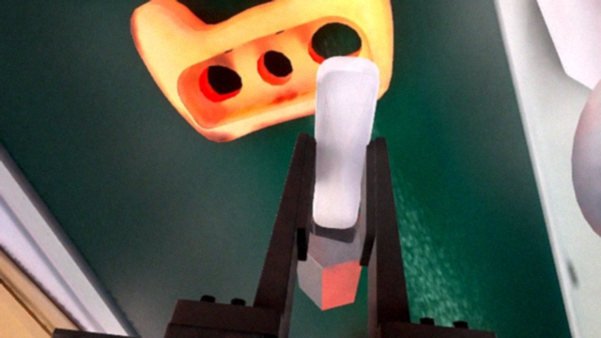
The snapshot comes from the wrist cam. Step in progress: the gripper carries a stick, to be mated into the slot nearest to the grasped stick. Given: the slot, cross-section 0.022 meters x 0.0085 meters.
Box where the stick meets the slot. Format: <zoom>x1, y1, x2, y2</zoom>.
<zoom>240, 70, 440, 270</zoom>
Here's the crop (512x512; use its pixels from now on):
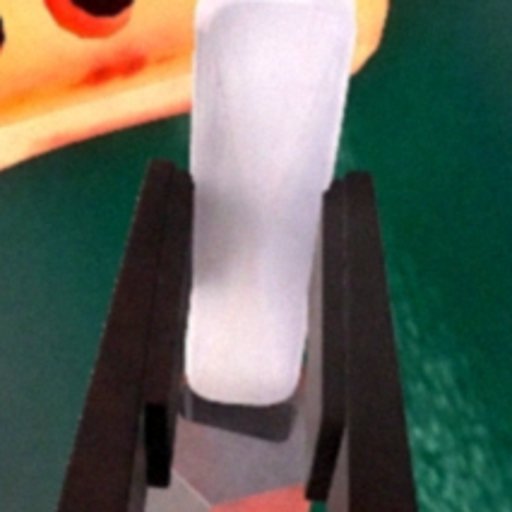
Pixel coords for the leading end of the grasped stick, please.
(239, 393)
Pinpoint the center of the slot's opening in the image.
(236, 411)
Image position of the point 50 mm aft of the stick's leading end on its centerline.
(258, 198)
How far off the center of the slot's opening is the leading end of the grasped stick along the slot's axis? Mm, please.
2.4 mm
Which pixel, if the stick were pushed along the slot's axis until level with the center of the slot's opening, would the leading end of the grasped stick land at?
(239, 399)
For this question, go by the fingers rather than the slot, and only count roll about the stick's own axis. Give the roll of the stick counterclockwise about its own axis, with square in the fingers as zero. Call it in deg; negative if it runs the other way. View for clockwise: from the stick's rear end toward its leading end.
1
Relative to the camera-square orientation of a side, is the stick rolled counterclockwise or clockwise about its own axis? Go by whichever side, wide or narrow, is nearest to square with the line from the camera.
counterclockwise
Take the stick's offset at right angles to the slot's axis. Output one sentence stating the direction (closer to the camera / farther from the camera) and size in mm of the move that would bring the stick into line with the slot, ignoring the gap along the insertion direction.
Move it 2.6 mm closer to the camera.
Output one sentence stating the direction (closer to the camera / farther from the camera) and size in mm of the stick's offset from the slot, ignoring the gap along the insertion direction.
The stick is 2.6 mm farther from the camera.
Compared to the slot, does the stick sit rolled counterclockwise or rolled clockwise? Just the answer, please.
counterclockwise
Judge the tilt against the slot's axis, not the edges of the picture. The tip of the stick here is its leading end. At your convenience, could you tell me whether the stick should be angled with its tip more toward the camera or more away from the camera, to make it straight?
Away
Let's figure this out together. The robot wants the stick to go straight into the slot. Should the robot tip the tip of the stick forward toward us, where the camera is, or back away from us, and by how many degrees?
Back away from us, 7 degrees.
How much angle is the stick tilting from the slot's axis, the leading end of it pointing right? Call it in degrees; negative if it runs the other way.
-1
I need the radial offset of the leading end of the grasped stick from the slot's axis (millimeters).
2.6 mm
